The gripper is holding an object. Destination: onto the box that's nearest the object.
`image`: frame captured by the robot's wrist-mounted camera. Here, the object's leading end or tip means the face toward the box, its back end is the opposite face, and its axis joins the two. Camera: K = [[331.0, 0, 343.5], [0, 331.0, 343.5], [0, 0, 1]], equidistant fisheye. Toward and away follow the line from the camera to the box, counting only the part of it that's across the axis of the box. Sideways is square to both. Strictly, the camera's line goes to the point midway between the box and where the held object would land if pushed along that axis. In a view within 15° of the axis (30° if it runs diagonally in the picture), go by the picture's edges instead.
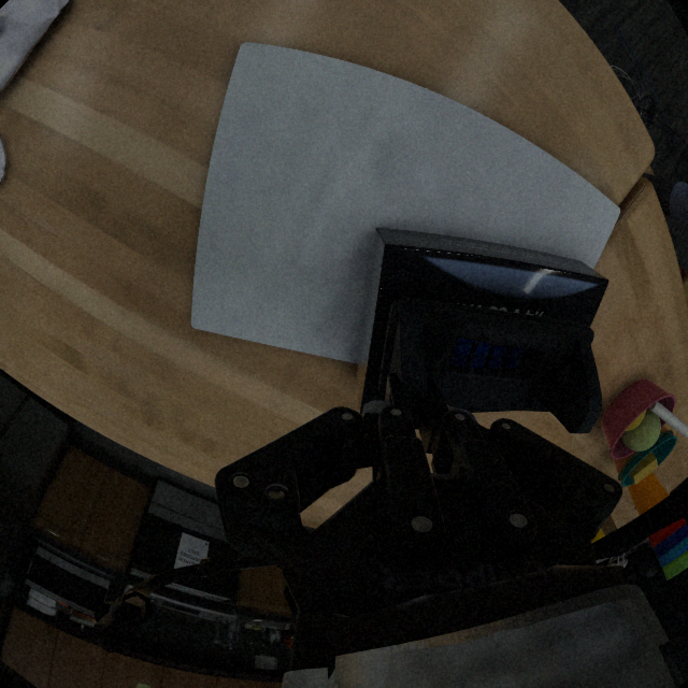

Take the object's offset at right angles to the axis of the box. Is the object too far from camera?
No
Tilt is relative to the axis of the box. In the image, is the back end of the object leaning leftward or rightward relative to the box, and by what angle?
Leftward, 4°
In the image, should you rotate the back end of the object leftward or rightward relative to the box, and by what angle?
Rightward, 4°
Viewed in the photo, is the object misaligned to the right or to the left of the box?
Left
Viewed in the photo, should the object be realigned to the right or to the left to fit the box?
Right
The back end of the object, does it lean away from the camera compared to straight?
No
